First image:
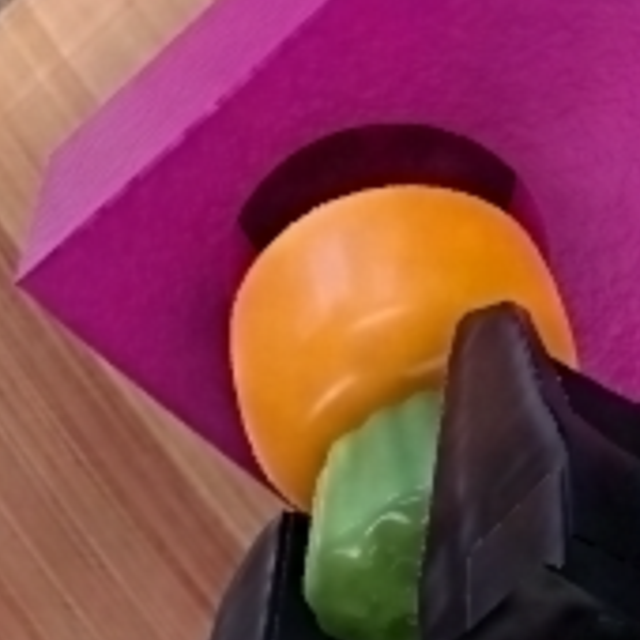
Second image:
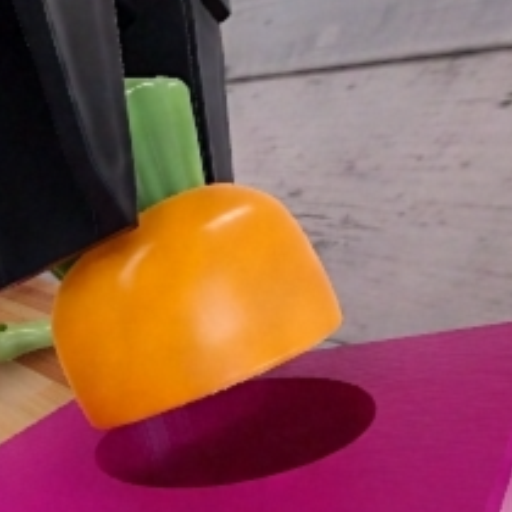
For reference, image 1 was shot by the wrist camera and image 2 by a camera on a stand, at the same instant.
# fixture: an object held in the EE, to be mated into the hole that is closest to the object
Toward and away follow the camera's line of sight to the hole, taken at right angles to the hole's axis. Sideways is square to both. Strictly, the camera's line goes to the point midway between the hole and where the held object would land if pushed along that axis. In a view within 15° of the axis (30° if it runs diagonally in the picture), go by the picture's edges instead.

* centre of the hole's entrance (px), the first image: [386, 269]
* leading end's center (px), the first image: [387, 304]
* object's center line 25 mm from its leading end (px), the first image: [430, 460]
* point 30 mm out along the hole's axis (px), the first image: [407, 406]
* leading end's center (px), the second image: [200, 382]
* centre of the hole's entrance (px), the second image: [210, 424]
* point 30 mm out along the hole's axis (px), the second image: [159, 244]
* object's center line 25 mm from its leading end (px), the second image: [133, 248]
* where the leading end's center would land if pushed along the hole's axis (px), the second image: [211, 422]
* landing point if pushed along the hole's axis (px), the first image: [383, 274]
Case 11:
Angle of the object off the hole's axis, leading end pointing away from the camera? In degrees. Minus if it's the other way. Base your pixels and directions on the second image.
-11
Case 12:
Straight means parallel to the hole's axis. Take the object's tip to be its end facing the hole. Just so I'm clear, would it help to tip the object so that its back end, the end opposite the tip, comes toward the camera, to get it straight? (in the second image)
Yes
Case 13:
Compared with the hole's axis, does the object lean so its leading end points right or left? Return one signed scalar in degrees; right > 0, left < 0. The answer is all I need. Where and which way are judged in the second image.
9
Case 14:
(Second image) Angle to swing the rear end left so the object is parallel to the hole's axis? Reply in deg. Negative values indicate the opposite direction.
-9
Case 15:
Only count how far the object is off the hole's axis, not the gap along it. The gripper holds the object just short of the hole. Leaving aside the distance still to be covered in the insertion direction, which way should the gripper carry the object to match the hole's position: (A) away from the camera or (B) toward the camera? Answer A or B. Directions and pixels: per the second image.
B
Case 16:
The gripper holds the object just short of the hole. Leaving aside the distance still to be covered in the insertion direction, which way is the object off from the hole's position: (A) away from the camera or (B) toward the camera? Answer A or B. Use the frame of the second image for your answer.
A
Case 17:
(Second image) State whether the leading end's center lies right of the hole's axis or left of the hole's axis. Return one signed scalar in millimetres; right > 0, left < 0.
0.3
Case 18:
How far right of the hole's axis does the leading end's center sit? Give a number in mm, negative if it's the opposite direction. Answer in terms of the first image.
-0.5
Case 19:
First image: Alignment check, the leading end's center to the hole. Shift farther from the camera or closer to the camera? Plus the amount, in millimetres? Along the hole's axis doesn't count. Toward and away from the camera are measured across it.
closer, 0.6 mm
